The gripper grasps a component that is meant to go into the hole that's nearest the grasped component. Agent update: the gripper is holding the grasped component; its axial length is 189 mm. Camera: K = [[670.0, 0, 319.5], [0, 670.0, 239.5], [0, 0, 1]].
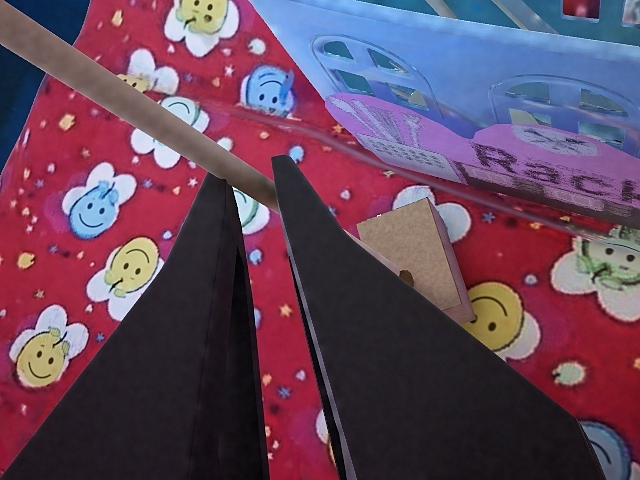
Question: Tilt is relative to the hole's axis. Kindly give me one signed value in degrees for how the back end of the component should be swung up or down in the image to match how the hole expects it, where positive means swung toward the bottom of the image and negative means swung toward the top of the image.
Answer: -5°

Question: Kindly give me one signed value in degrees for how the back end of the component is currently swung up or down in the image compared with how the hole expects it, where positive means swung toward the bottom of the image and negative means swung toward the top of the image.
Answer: +5°

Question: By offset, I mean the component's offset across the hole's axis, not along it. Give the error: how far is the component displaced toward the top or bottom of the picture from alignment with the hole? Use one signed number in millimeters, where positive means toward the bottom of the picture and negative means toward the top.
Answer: +3 mm

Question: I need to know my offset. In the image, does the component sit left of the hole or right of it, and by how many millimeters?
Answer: Right of it, 3 mm
